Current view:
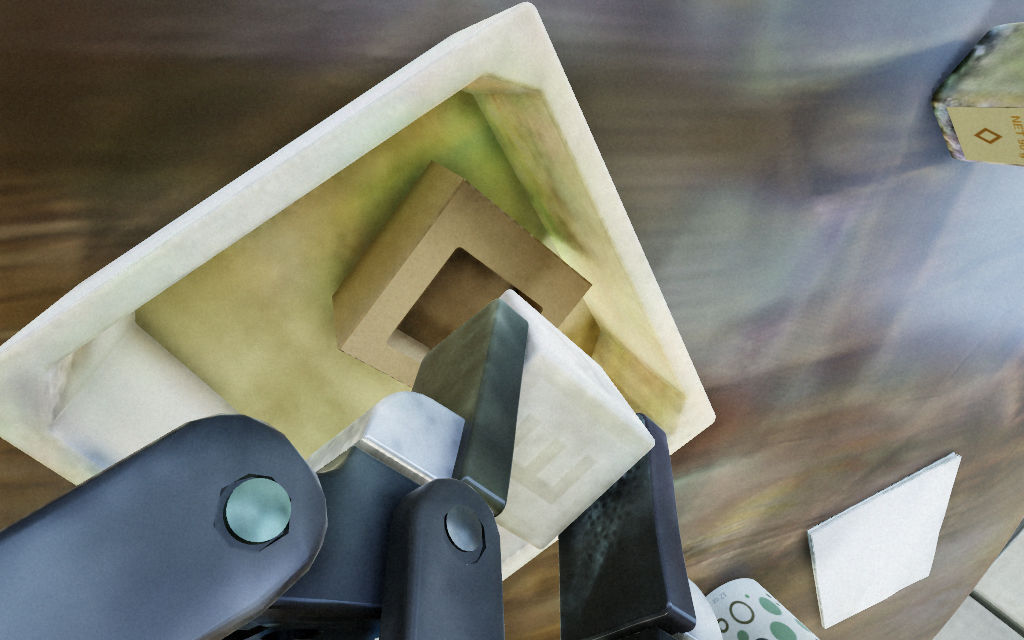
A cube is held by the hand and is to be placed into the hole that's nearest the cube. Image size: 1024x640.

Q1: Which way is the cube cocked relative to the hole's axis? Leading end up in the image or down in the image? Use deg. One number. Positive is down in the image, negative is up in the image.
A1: 1

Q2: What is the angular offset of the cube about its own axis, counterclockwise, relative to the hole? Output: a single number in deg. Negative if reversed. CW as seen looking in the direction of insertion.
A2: -4

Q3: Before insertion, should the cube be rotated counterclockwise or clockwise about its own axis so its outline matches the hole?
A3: Counterclockwise
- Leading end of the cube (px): (510, 376)
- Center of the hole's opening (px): (468, 325)
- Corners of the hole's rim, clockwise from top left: (458, 245), (544, 308), (476, 394), (384, 343)
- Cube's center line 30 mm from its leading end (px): (542, 460)
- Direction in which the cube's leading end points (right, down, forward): [-0.18, -0.37, 0.91]

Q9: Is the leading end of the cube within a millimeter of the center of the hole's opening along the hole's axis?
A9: No
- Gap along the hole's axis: 30.5 mm
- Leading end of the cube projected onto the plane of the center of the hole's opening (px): (473, 323)
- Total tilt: 9 degrees
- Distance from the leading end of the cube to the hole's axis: 1.6 mm
